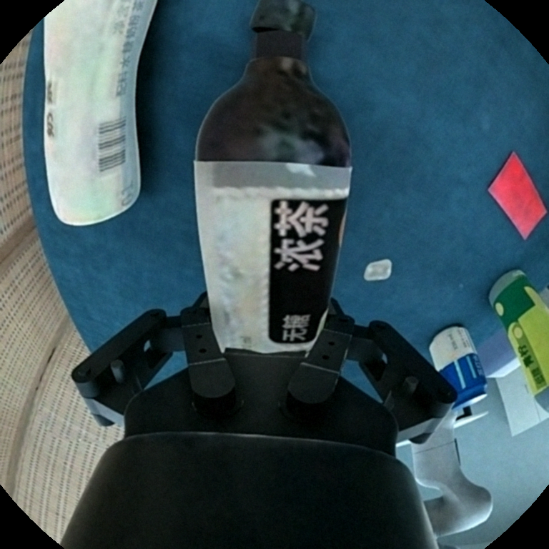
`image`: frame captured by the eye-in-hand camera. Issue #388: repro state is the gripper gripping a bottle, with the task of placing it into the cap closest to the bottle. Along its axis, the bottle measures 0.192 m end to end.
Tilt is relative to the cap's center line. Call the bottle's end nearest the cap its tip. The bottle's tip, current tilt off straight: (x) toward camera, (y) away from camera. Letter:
y
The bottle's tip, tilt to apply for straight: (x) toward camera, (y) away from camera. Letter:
x
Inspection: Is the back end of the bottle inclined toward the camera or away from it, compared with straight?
The back end is inclined 13° toward the camera.
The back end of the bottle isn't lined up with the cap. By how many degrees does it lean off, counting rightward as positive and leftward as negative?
+13°
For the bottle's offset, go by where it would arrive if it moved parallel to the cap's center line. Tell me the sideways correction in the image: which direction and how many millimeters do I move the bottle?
Left, 1.2 mm
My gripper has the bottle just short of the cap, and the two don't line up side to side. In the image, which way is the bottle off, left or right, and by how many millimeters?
Right, 1.2 mm
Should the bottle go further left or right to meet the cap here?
left
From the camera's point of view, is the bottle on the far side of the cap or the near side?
The near side
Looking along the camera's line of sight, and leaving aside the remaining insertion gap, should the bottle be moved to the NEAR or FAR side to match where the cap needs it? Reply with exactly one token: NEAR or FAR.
FAR
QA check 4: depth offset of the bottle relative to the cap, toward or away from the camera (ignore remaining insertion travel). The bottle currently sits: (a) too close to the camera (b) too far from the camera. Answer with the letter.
a
